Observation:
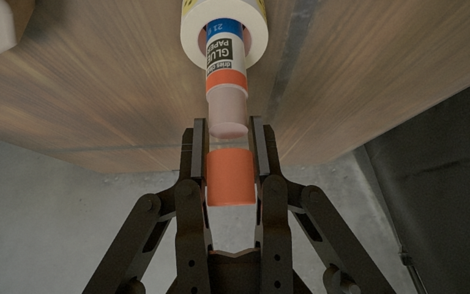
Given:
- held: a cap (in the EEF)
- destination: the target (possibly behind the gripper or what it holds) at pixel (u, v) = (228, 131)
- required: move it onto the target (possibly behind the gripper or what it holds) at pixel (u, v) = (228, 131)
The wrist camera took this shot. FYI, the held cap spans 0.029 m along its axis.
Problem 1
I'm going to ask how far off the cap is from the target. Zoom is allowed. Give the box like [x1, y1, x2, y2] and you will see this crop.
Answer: [160, 80, 300, 220]
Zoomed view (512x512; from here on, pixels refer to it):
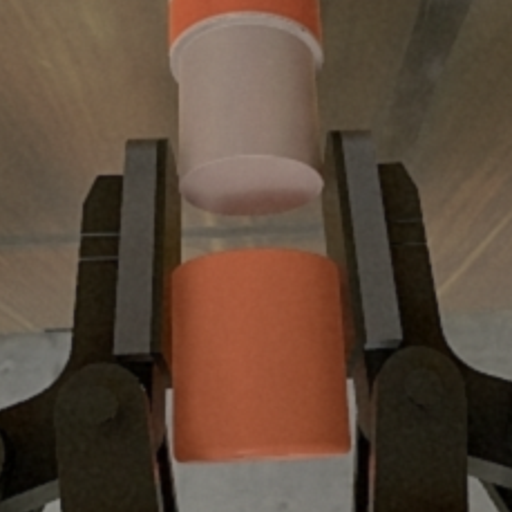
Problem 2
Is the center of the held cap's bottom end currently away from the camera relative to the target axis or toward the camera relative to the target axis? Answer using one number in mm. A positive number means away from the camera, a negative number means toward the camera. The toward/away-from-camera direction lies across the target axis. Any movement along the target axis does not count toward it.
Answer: 3.1
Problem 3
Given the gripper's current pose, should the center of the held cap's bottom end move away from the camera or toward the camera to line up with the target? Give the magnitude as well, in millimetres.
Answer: toward, 3.1 mm
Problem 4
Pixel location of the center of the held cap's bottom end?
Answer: (255, 274)
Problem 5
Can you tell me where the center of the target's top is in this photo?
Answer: (251, 189)
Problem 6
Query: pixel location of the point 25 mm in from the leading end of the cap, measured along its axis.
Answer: (261, 433)
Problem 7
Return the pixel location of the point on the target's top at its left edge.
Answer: (178, 192)
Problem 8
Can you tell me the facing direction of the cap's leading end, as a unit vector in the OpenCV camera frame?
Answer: [-0.05, -0.94, 0.32]
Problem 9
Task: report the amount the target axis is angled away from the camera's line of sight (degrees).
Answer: 66 degrees
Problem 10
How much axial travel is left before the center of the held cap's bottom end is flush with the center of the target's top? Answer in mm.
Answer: 13.7 mm
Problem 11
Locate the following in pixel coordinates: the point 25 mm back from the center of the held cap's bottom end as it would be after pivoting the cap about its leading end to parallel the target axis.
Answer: (261, 433)
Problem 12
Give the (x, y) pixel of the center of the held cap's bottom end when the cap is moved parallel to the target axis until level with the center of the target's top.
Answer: (252, 197)
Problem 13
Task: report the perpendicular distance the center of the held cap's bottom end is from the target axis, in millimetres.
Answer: 3.1 mm
